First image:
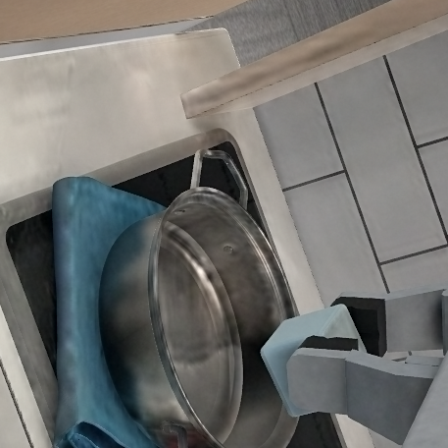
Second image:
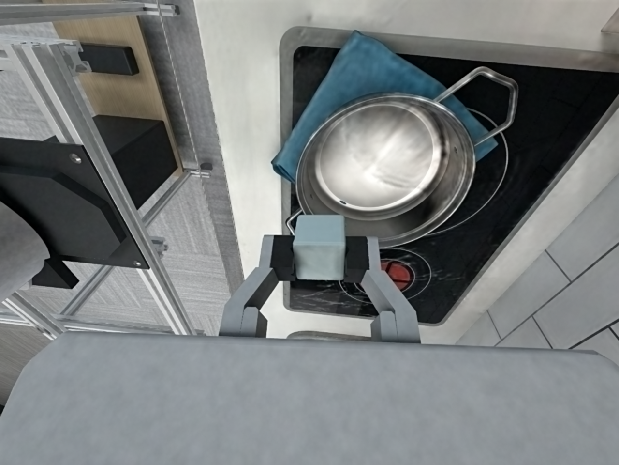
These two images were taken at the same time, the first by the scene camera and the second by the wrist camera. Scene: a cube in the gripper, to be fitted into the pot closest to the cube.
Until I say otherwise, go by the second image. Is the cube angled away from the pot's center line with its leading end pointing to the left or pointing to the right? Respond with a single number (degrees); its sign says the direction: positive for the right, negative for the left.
-1

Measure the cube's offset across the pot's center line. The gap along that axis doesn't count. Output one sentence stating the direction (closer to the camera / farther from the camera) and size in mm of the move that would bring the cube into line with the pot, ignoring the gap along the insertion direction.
Move it 5.1 mm closer to the camera.

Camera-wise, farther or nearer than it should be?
Farther

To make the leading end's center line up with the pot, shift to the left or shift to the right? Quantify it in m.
right, 0.0337 m

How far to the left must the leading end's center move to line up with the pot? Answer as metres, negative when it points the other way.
-0.0337
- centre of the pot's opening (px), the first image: (235, 321)
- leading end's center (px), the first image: (285, 368)
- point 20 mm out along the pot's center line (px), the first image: (284, 309)
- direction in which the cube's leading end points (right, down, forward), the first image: [-0.79, 0.30, 0.53]
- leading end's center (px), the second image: (321, 232)
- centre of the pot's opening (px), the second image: (379, 188)
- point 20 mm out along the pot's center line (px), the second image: (384, 208)
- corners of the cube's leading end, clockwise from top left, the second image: (297, 213), (344, 213), (343, 248), (301, 248)
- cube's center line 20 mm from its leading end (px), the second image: (319, 258)
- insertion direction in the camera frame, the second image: [0.08, -0.67, 0.74]
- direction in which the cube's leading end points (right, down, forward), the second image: [0.07, -0.64, 0.77]
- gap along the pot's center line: 0.0294 m
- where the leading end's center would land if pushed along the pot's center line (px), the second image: (323, 200)
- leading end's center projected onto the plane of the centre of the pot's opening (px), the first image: (208, 385)

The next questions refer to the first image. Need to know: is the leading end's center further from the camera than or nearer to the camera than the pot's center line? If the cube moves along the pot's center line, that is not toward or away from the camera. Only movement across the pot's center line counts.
nearer
